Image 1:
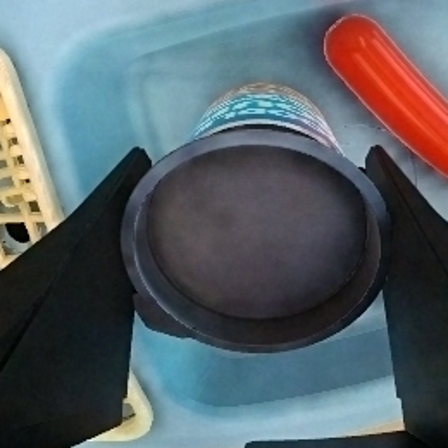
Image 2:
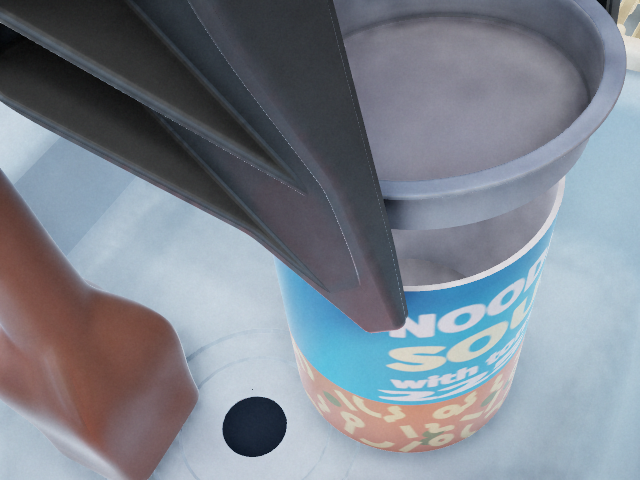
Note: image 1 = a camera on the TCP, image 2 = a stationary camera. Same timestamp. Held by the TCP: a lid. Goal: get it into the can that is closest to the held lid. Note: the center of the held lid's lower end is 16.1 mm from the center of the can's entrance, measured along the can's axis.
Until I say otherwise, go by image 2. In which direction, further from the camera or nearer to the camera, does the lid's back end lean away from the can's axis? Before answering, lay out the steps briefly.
Leading end at (424, 110)
10 mm back along its center line: (421, 65)
If it were straight, that would be at (426, 68)
The difference has a component of 2.8 px further from the camera
At about 3.83 px/mm, that's 2.8 / 3.83 = 0.7 mm
Its back end leans asin(0.7 / 10) = 4° that way, so its leading end points nearer to the camera
Answer: Further

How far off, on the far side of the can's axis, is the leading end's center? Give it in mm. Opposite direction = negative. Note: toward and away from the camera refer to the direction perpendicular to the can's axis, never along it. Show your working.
Image 2: leading end at (424, 110), can at (407, 163)
Image 1: leading end at (257, 234), can at (260, 221)
Let g be the gap along the axis, d the offset away from image 2's camera, and s the offset to the right in image 2
s ≈ 3.0 mm
In image 2 it looks 9.7 mm out along the axis: 0.67 g + 0.74 d - 0.01 s = 9.7
In image 1 it looks -0.7 mm across the axis (right is positive): -0.78 d - 0.63 s = -0.7
Solving: g = 16.2 mm, d = -1.5 mm
Answer: -1.5

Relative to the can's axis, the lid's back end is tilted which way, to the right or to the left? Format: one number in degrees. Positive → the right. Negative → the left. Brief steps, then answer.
Leading end at (424, 110)
10 mm back along its center line: (421, 65)
If it were straight, that would be at (426, 68)
The difference has a component of 5.3 px to the left
At about 5.8 px/mm, that's 5.3 / 5.8 = 0.9 mm
Its back end leans asin(0.9 / 10) = 5° that way, so its leading end points to the right
Answer: -5
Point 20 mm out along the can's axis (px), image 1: (259, 252)
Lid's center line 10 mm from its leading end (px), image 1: (256, 256)
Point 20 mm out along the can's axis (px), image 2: (409, 88)
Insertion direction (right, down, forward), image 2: [0.08, 0.59, 0.80]
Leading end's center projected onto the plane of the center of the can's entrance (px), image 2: (422, 169)
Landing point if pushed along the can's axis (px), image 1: (258, 211)
